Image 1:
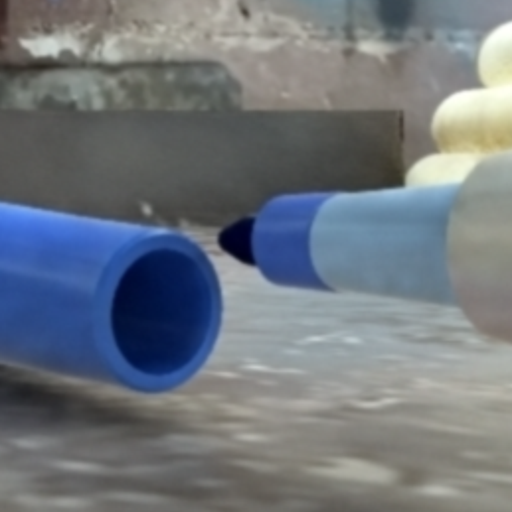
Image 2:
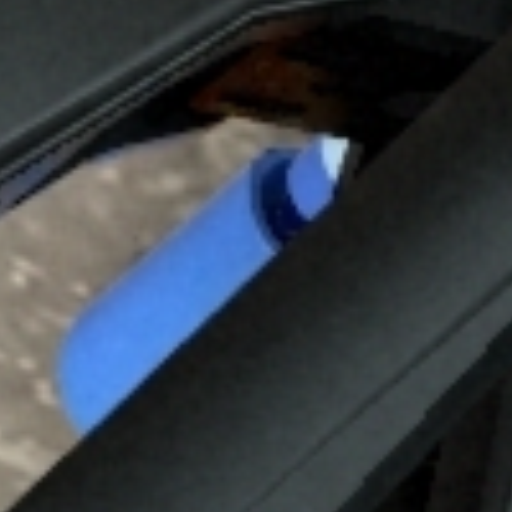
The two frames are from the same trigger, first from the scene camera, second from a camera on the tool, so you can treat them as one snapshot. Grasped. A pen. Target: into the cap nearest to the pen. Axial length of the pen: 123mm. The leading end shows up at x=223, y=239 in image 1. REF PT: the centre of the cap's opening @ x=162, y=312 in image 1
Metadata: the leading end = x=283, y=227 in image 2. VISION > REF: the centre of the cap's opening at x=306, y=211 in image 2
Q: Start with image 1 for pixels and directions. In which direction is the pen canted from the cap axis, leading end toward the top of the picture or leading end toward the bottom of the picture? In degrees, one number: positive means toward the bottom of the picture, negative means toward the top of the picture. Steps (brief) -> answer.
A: Leading end at x=223, y=239
20 mm back along its center line: x=419, y=244
If it were straight, that would be at x=415, y=258
The difference has a component of 14.5 px toward the top of the picture
At about 13.52 px/mm, that's 14.5 / 13.52 = 1.1 mm
Its rear end leans asin(1.1 / 20) = 3° that way, so its leading end points toward the bottom of the picture
So: 3

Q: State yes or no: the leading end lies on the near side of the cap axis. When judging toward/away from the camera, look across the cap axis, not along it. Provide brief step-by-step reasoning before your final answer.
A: Image 1: leading end at x=223, y=239, cap at x=162, y=312
Image 2: leading end at x=283, y=227, cap at x=306, y=211
Let g be the gap along the axis, d the offset away from image 1's camera, and s the offset downward in image 1
s ≈ -7.1 mm
In image 1 it looks 4.1 mm out along the axis: 0.65 g + 0.76 d + 0.04 s = 4.1
In image 2 it looks -2.6 mm out along the axis: 0.73 g - 0.2 d + 0.65 s = -2.6
Solving: g = 3.5 mm, d = 2.8 mm
So: No
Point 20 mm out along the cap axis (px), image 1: x=338, y=344
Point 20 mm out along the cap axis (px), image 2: x=419, y=103
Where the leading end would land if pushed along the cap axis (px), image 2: x=263, y=246
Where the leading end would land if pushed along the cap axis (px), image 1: x=195, y=237
